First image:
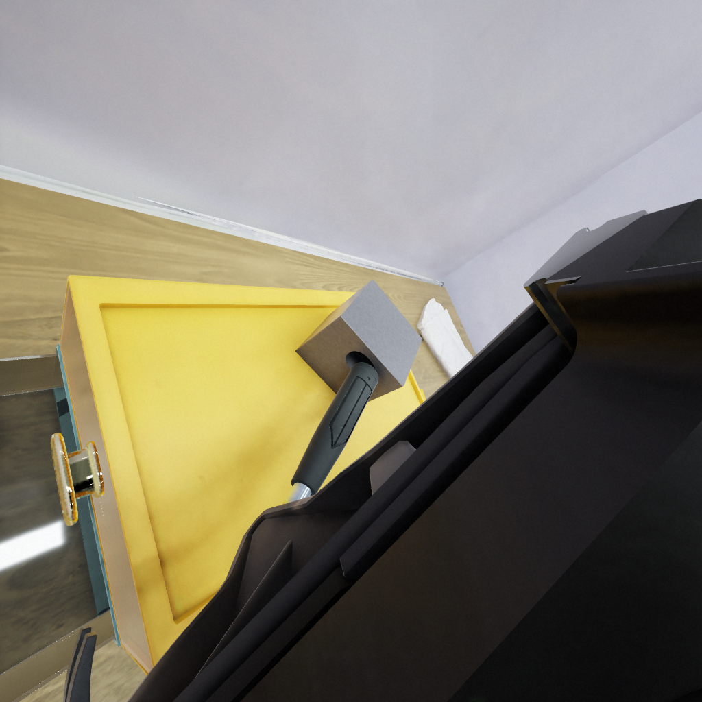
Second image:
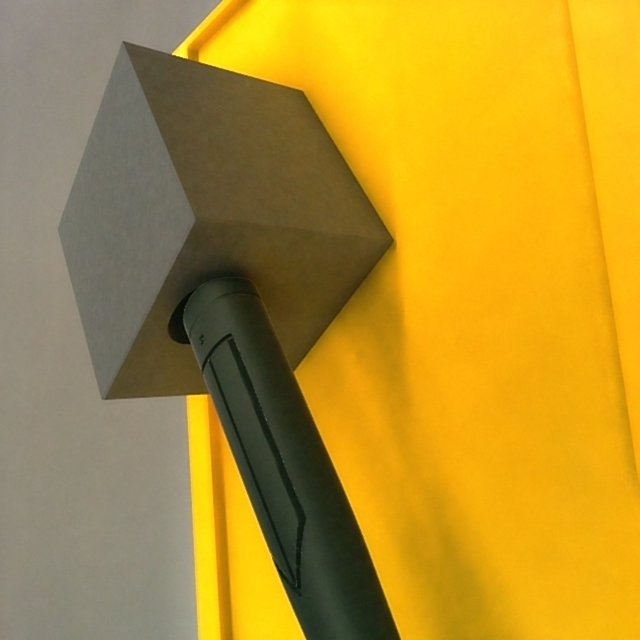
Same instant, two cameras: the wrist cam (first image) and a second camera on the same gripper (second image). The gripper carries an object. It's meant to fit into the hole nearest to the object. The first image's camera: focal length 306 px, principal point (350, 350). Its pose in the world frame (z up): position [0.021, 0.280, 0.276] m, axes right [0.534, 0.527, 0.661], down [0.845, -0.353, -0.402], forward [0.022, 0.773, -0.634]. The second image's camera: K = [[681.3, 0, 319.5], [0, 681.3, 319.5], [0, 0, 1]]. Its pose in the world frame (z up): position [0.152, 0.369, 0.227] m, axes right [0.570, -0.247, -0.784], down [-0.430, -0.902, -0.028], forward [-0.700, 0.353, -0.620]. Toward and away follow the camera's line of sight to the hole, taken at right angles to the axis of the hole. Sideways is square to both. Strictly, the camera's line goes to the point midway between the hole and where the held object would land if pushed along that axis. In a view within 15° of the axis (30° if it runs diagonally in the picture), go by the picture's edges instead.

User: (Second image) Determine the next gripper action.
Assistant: Move the object 2.8 mm left and 5.1 mm to the far side. Then push it straight in.

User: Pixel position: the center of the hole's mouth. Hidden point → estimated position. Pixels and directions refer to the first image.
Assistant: (360, 365)

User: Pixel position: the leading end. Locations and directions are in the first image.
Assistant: (366, 371)

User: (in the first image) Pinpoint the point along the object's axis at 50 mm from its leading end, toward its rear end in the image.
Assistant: (333, 431)

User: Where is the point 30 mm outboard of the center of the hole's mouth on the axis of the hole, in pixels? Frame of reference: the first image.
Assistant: (340, 396)

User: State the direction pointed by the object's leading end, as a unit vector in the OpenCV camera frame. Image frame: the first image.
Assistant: [0.37, -0.55, 0.75]

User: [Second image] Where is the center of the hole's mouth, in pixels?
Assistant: (209, 314)

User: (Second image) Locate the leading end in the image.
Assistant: (217, 299)

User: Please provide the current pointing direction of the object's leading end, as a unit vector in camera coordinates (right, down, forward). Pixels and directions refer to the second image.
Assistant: [-0.38, -0.77, 0.52]

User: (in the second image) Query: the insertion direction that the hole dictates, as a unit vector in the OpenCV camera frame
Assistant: [-0.38, -0.77, 0.51]

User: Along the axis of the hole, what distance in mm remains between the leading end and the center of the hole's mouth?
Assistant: 0.8 mm

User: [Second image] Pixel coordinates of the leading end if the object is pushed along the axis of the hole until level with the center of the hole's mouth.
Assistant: (216, 296)

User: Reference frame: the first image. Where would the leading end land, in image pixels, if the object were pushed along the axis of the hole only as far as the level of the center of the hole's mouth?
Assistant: (367, 371)

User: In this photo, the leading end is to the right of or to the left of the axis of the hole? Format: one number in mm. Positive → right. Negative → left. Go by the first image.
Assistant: +5.6

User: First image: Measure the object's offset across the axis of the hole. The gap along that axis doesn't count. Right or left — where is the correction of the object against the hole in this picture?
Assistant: Left
